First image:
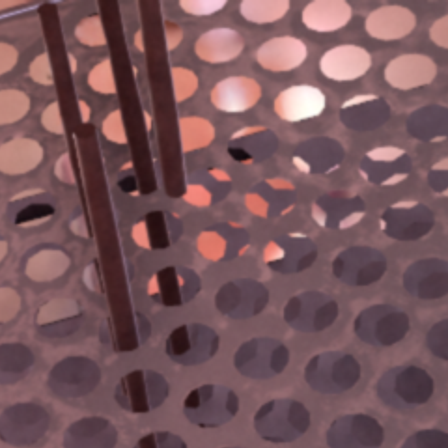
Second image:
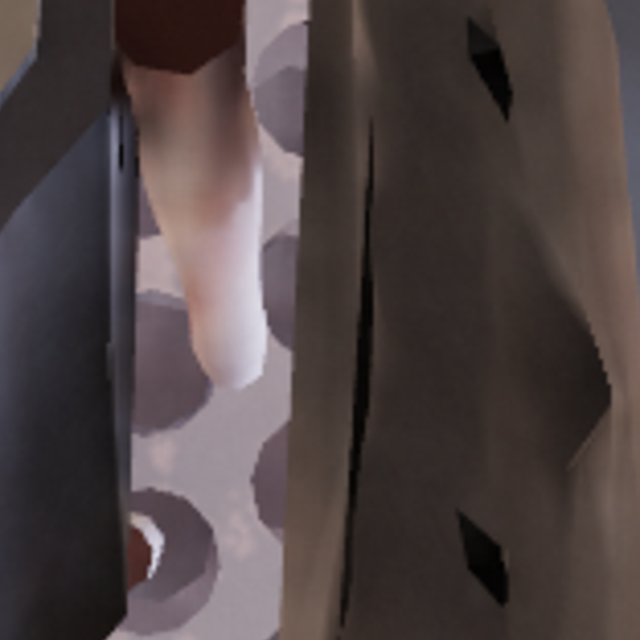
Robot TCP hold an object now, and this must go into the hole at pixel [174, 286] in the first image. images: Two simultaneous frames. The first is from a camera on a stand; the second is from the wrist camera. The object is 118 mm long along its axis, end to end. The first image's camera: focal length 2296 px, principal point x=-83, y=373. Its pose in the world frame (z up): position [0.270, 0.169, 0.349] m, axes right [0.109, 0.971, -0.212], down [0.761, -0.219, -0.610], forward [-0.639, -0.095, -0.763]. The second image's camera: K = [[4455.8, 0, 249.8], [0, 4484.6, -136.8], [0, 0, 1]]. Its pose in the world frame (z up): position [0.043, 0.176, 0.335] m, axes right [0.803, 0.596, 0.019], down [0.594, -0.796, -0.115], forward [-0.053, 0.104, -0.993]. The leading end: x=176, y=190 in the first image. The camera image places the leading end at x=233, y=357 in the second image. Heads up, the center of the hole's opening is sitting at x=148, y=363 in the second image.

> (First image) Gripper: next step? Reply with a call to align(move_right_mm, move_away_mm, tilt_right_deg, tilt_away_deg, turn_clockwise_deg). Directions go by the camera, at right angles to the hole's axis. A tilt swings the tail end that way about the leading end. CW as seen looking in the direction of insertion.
align(-2.9, 3.2, -2, -4, 0)
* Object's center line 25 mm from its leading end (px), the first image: x=157, y=55
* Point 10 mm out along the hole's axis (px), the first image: x=166, y=243
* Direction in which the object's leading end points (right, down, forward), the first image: [0.18, 0.66, 0.72]
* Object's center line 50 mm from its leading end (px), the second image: x=217, y=263
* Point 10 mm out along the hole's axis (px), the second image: x=148, y=362
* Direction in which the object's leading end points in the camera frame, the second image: [0.01, 0.18, 0.98]
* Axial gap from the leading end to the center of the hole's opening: 24.3 mm
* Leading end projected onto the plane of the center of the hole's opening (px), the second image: x=226, y=359
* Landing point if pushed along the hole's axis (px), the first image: x=196, y=298

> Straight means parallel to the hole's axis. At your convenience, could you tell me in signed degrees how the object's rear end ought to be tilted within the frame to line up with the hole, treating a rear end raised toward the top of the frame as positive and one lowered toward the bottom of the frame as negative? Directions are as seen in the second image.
-4°

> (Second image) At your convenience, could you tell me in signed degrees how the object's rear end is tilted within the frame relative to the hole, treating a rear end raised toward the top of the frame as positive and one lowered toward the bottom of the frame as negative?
+4°
